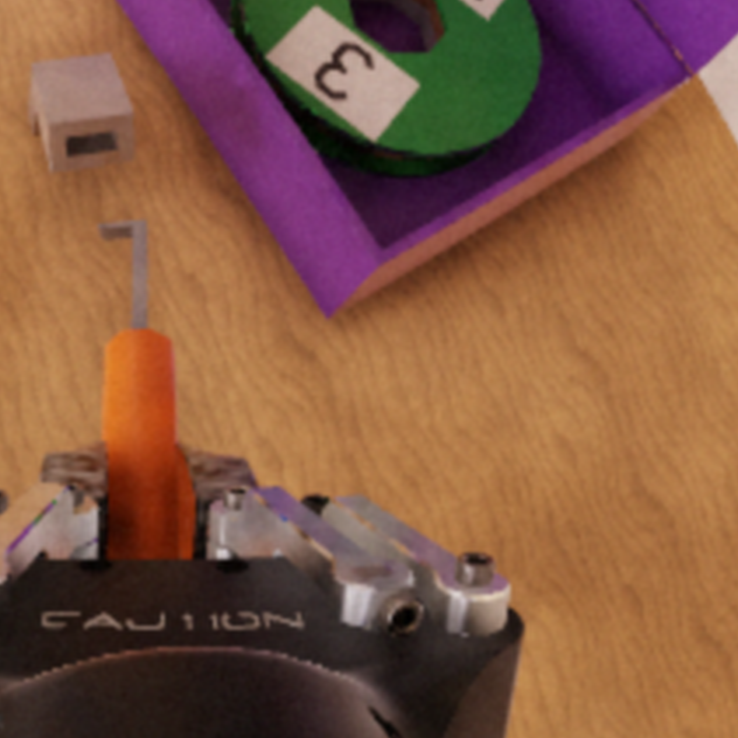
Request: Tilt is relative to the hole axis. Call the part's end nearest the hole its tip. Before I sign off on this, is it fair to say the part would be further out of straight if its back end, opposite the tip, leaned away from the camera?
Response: No

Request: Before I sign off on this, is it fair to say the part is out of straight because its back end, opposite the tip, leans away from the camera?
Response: No

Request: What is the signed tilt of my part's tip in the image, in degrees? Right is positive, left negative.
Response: 12°

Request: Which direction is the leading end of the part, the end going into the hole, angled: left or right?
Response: right

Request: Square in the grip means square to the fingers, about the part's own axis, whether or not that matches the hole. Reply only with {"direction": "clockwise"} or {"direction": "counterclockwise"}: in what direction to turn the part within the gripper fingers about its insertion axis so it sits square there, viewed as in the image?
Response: {"direction": "clockwise"}

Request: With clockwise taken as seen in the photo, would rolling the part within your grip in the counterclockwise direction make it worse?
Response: Yes

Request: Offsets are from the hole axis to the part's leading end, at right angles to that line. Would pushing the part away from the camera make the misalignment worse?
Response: Yes
